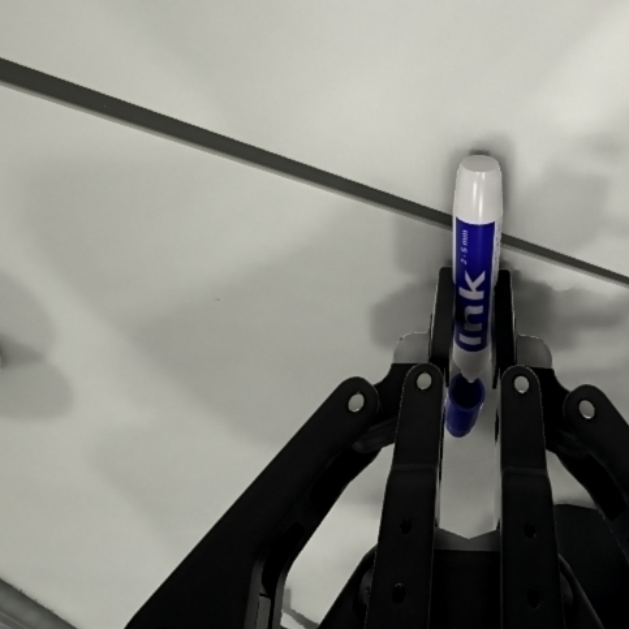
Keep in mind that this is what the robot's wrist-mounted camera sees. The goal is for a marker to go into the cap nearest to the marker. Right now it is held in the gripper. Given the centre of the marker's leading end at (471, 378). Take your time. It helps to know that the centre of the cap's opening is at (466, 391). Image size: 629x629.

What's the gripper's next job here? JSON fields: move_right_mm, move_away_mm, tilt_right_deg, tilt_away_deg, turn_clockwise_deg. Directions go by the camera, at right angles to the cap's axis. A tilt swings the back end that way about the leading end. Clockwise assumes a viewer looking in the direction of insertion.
{"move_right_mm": -0.3, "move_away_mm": 0.0, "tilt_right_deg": 8, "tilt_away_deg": 3, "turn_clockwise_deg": 0}
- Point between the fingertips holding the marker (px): (474, 282)
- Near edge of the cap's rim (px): (462, 407)
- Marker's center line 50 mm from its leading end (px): (474, 304)
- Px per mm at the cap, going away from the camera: 2.1
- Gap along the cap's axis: 10.5 mm
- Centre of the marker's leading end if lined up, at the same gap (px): (470, 378)
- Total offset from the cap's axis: 0.3 mm
